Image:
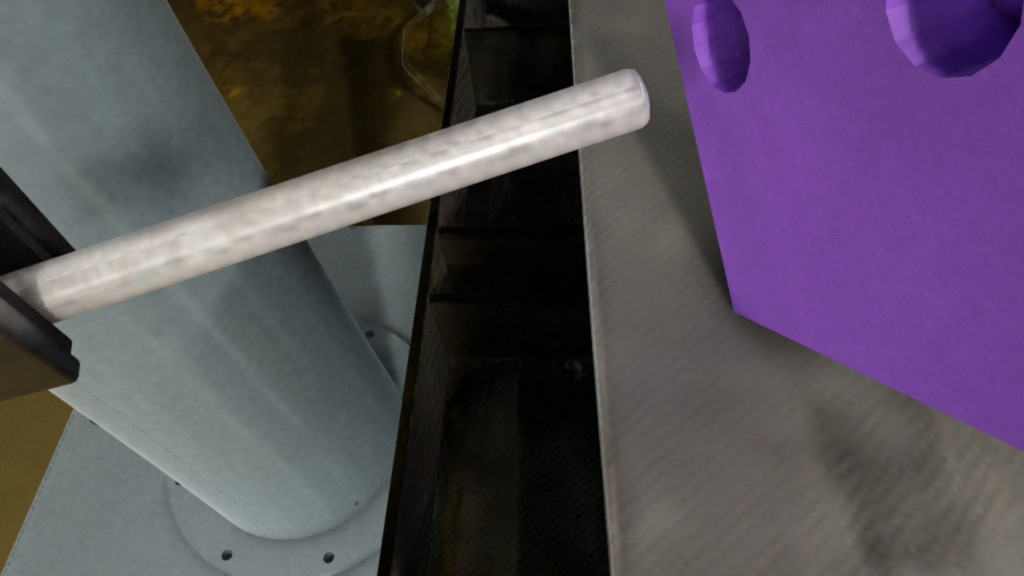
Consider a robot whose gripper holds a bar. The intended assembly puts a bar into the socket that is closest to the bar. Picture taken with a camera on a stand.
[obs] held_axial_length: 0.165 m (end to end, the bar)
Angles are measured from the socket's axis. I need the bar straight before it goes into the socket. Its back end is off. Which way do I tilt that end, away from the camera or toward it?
Toward the camera.
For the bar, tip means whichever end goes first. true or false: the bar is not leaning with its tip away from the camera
true
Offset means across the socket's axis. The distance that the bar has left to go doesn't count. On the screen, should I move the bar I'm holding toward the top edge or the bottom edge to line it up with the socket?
top
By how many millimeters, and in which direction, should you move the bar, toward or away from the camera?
3.7 mm toward the camera
